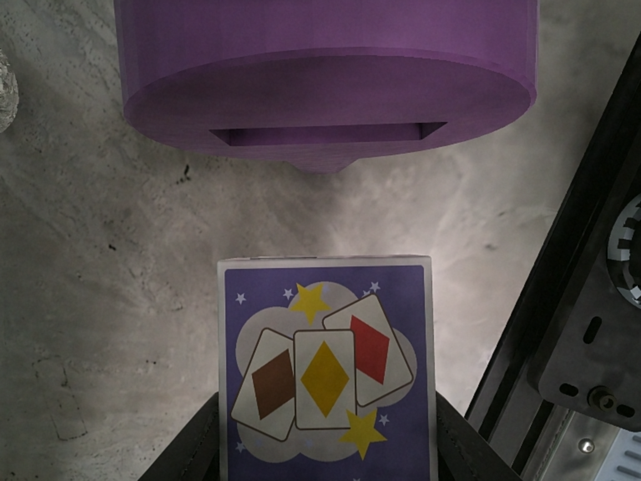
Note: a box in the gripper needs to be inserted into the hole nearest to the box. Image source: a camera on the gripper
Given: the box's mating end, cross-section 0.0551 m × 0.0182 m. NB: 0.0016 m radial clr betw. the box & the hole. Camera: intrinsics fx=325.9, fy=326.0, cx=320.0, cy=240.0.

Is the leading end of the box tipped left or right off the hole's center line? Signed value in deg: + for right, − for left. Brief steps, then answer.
Leading end at (323, 255)
50 mm back along its center line: (327, 435)
If it were straight, that would be at (329, 422)
The difference has a component of 2.0 px left
At about 3.47 px/mm, that's 2.0 / 3.47 = 0.6 mm
Its back end leans asin(0.6 / 50) = 1° that way, so its leading end points right
Answer: 1

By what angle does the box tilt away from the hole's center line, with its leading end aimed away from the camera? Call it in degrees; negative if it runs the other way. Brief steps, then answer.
If it were straight, the box would be seen about 98° from end-on
It's seen about 92° from end-on
Its back end leans 98 - 92 = 6° toward the camera, so its leading end points away from the camera
Answer: 6

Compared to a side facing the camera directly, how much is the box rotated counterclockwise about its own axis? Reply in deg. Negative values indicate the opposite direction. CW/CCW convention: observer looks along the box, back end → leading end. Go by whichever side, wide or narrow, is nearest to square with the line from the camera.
-1

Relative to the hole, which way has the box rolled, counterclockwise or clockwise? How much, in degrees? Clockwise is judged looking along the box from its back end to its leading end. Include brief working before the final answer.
Across its leading end, its midline runs from (226, 257) to (421, 253)
Matched to the hole, that would run from (225, 257) to (421, 253)
So it's rolled about 0°
Answer: 0°

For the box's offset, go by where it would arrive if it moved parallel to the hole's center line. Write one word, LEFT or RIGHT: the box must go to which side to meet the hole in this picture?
RIGHT

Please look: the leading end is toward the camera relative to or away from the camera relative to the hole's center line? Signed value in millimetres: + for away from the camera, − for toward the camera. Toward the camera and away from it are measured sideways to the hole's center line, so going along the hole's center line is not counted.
-0.3

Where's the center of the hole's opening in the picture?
(327, 135)

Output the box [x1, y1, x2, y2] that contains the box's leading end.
[215, 253, 432, 259]

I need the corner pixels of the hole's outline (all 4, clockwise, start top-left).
(207, 129), (449, 121), (421, 140), (230, 146)

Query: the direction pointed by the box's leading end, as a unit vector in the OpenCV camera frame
[-0.02, -1.00, 0.02]

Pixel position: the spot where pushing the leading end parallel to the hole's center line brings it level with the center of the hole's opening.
(319, 135)
